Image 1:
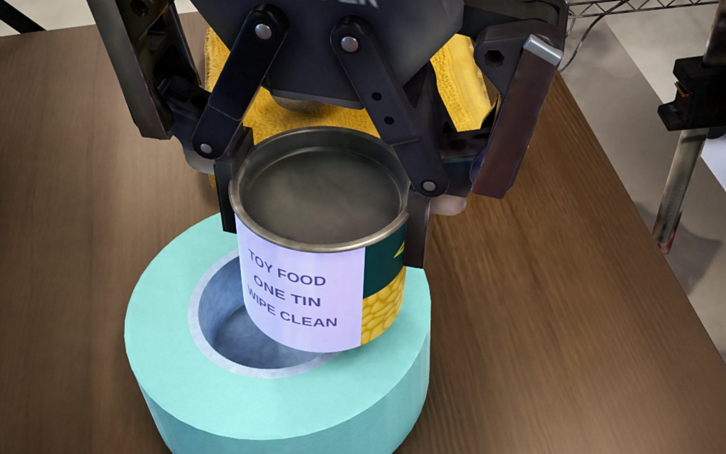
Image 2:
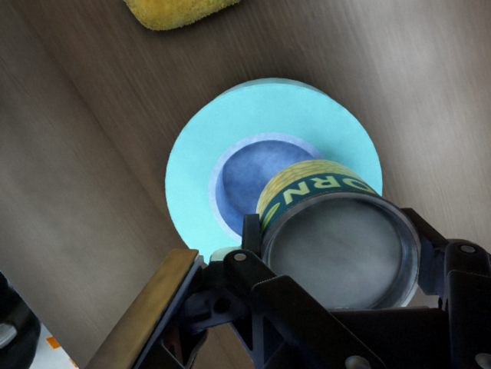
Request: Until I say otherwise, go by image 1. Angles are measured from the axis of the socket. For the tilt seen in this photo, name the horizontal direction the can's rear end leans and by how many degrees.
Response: Right, 5°

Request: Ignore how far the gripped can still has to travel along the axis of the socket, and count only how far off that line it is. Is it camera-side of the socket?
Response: Yes.

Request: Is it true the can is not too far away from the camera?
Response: Yes

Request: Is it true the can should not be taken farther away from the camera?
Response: No

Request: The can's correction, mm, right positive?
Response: -19.5 mm
